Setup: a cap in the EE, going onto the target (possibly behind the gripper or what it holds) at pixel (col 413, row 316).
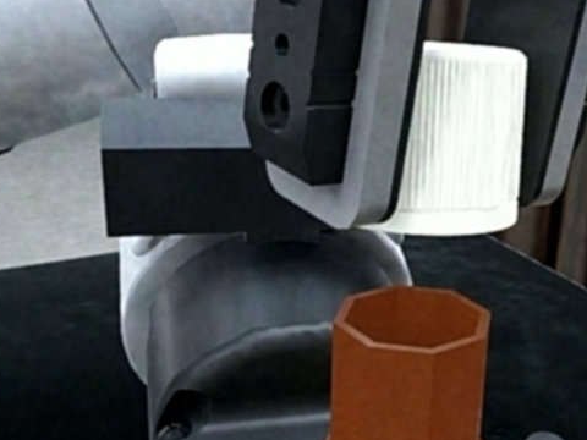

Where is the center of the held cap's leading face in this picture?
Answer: (420, 214)
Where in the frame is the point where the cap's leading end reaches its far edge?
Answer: (421, 197)
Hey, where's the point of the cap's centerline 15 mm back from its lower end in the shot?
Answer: (425, 115)
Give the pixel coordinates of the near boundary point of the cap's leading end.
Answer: (419, 235)
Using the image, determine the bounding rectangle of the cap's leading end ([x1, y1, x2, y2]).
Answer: [323, 196, 515, 235]
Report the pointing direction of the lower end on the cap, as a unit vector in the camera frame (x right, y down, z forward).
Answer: [-0.07, 0.97, 0.23]
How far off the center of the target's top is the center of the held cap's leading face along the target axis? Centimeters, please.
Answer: 1.2 cm
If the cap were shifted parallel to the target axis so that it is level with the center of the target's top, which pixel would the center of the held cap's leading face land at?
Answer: (416, 285)
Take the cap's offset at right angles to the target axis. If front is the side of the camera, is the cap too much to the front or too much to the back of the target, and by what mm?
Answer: Too much to the back, 11 mm.
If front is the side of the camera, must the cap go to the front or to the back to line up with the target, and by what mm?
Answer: To the front, 11 mm.
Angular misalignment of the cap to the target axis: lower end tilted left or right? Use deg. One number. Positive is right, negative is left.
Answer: +1
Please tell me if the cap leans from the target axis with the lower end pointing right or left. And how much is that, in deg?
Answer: 1 degree right
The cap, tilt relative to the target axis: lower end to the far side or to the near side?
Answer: Near side
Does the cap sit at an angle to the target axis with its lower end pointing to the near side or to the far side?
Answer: Near side
